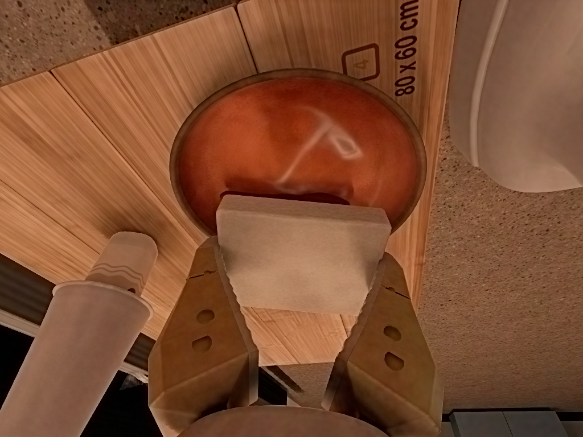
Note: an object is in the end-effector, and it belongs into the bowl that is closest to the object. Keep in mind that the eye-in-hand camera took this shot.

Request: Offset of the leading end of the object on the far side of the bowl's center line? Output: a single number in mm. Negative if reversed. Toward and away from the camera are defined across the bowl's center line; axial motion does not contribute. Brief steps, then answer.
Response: Leading end at (299, 250), bowl at (296, 198)
Gap along the axis ≈ 63.0 mm
Pushed straight in, it lands at (299, 187)
Its miss has a component of 11.4 px nearer to the camera
Scale that way ≈ 0.9 px/mm
Offset = 11.4 / 0.9 = 12.7 mm
Answer: -12.7

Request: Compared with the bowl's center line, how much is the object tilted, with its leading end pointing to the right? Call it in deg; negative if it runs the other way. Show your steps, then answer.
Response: Leading end at (299, 250)
10 mm back along its center line: (299, 261)
If it were straight, that would be at (299, 263)
The difference has a component of 0.3 px to the left
At about 1.6 px/mm, that's 0.3 / 1.6 = 0.2 mm
Its tail end leans asin(0.2 / 10) = 1° that way, so its leading end points to the right
Answer: +1

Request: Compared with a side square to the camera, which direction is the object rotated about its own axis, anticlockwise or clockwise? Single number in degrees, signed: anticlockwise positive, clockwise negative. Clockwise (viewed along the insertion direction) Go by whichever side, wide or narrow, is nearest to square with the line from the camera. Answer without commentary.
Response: -4

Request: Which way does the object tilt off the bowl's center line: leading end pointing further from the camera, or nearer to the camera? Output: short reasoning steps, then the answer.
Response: If it were straight, the object would be seen about 54° from end-on
It's seen about 41° from end-on
Its tail end leans 54 - 41 = 13° nearer to the camera, so its leading end points further from the camera
Answer: Further
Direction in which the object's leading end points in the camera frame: [0.04, -0.56, 0.82]
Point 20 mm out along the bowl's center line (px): (295, 215)
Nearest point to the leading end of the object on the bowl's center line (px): (295, 261)
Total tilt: 13°
